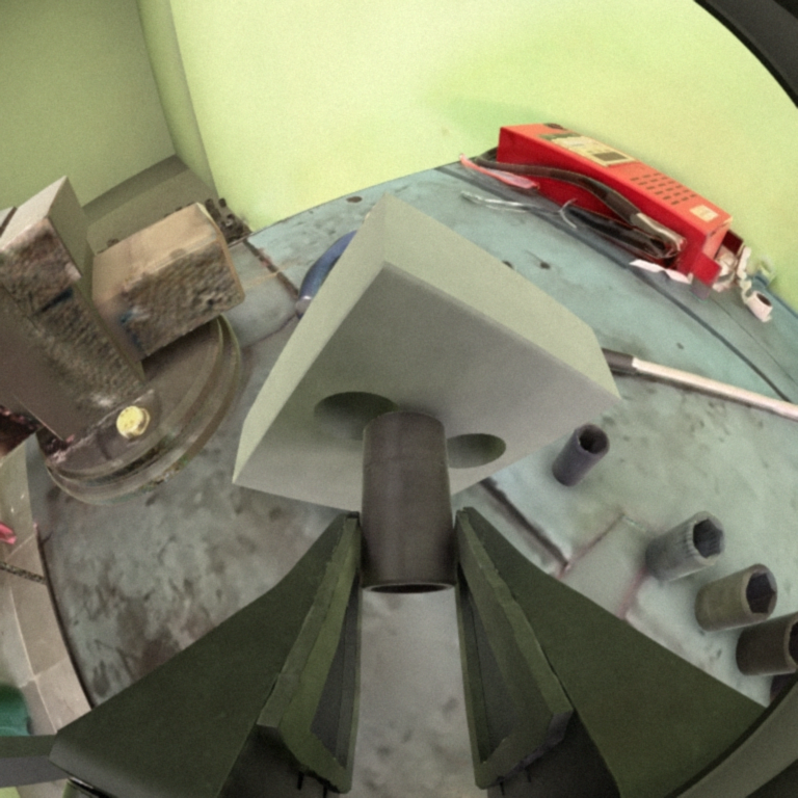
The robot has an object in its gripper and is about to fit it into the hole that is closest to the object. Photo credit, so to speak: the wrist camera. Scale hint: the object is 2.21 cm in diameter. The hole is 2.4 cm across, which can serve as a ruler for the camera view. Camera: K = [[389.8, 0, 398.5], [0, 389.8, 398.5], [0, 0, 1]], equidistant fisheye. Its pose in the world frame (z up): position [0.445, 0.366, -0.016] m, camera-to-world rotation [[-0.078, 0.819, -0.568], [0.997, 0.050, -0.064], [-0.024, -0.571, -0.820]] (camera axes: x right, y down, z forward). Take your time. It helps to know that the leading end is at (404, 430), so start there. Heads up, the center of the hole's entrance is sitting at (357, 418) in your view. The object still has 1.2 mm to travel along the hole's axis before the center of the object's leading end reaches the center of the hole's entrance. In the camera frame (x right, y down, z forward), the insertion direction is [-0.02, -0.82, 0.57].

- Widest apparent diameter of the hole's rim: 91 px
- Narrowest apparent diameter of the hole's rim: 49 px
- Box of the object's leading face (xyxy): [363, 408, 445, 449]
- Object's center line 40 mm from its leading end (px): (408, 579)
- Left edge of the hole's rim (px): (312, 417)
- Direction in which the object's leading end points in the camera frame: [-0.02, -0.82, 0.58]
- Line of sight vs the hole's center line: 58 deg
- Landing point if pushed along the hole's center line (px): (404, 426)

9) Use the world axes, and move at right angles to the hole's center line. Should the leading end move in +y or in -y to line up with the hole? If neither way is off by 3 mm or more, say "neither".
-y

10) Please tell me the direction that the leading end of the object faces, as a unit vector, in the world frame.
[-1.00, -0.10, 0.00]

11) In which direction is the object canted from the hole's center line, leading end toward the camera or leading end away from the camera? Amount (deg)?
0 deg

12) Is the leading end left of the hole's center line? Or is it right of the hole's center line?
Right

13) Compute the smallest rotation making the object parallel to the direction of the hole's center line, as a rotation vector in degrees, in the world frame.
[0, 0, 0]

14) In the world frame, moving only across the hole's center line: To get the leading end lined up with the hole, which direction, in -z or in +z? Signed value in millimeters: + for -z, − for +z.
-5.1

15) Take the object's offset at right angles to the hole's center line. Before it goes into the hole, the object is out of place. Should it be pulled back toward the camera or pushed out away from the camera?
Pulled back

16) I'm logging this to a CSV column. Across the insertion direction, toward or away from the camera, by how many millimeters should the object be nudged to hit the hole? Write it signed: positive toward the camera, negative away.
4.3

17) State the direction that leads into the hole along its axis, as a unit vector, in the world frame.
[-1.00, -0.10, 0.00]
